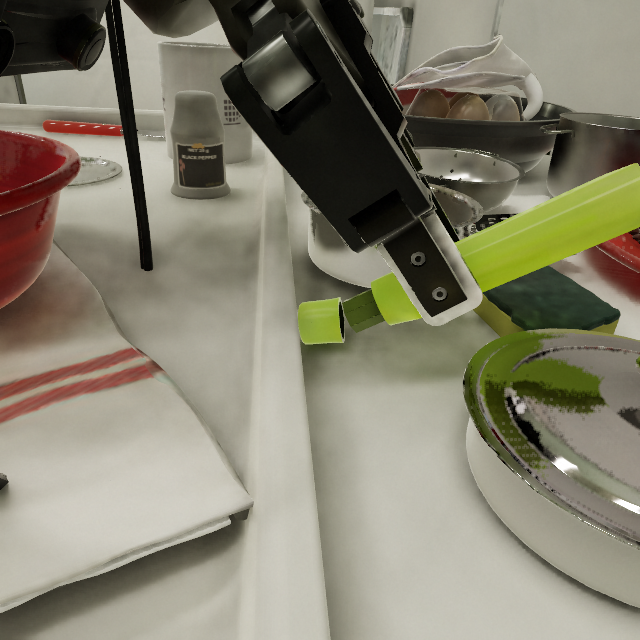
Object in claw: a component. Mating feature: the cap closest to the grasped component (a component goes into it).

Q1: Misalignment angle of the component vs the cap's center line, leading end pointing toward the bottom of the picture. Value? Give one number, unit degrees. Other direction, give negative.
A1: 18

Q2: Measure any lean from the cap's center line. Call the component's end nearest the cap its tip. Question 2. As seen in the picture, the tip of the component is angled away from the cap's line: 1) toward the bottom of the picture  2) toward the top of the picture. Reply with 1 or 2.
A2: 1

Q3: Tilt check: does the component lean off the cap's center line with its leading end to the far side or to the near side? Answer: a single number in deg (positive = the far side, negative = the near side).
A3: 10

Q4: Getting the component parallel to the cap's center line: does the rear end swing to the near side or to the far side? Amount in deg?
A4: 10 degrees to the far side

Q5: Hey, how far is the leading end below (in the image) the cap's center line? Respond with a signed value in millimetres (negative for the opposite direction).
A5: -1

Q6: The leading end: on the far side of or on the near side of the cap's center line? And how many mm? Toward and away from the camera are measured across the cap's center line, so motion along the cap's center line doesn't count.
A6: Hard to tell from this view: somewhere between 18 mm to the near side and 2 mm to the near side. A closer look or another angle would help.
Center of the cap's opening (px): [341, 320]
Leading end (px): [350, 316]
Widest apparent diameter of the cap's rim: 38 px
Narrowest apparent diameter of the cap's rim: 4 px
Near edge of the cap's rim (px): [339, 320]
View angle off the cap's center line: 83 degrees
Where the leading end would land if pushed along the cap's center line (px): [340, 317]
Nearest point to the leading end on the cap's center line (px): [351, 319]
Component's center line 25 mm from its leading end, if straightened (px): [411, 311]
